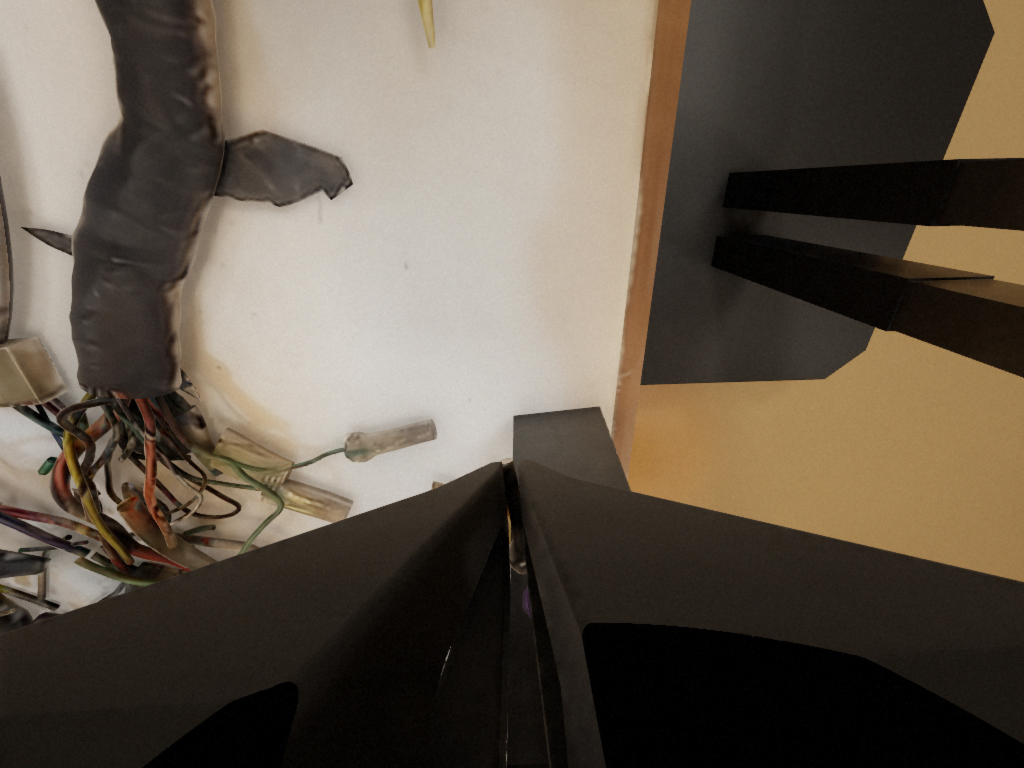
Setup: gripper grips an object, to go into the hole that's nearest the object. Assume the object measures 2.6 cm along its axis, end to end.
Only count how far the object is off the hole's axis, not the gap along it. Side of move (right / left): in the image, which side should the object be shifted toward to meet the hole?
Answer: Right

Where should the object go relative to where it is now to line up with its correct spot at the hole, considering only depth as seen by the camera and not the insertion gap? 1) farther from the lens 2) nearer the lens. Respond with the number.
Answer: 2

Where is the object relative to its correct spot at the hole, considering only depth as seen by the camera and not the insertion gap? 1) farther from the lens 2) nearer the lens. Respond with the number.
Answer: 1

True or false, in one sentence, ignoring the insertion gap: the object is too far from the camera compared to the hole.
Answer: True, it is too far from the camera.

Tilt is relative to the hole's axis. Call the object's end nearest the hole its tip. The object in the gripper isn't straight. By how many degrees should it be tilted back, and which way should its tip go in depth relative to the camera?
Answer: 15°, tip away from the camera
